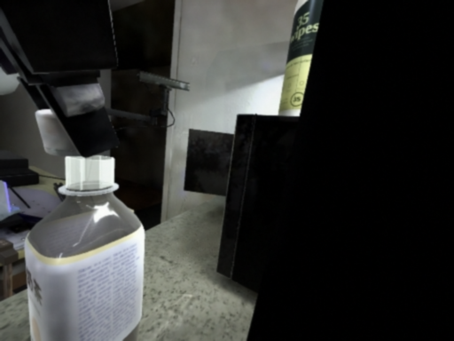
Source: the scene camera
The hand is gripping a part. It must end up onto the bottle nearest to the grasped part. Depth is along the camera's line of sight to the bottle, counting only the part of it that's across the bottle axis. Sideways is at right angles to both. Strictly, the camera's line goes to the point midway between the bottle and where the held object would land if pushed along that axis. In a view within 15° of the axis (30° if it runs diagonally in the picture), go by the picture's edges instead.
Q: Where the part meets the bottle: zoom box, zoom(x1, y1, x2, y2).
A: zoom(0, 80, 160, 240)
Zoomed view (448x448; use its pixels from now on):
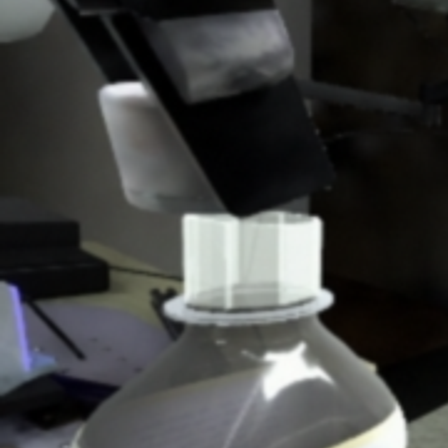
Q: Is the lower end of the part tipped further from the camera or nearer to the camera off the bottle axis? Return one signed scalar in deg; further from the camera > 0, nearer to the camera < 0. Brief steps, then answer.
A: If it were straight, the part would be seen about 84° from end-on
It's seen about 73° from end-on
Its rear end leans 84 - 73 = 11° nearer to the camera, so its lower end points further from the camera
So: 11
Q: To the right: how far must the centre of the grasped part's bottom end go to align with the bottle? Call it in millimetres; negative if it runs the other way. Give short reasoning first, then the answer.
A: Lower end at [226, 193], bottle at [257, 217]
Gap along the axis ≈ 5.0 mm
Pushed straight on, it lands at [226, 214]
Its miss has a component of 31.8 px to the left
Scale that way ≈ 5.6 px/mm
Offset = 31.8 / 5.6 = 5.7 mm
So: 5.7
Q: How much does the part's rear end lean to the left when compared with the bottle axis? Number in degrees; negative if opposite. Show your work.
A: Lower end at [226, 193]
10 mm back along its center line: [218, 150]
If it were straight, that would be at [225, 149]
The difference has a component of 7.2 px to the left
At about 6.0 px/mm, that's 7.2 / 6.0 = 1.2 mm
Its rear end leans asin(1.2 / 10) = 7° that way, so its lower end points to the right
So: 7
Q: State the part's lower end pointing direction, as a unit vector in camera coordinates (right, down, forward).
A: [-0.16, 0.92, 0.37]
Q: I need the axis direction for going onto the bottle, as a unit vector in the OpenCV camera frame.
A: [-0.13, 0.98, 0.15]
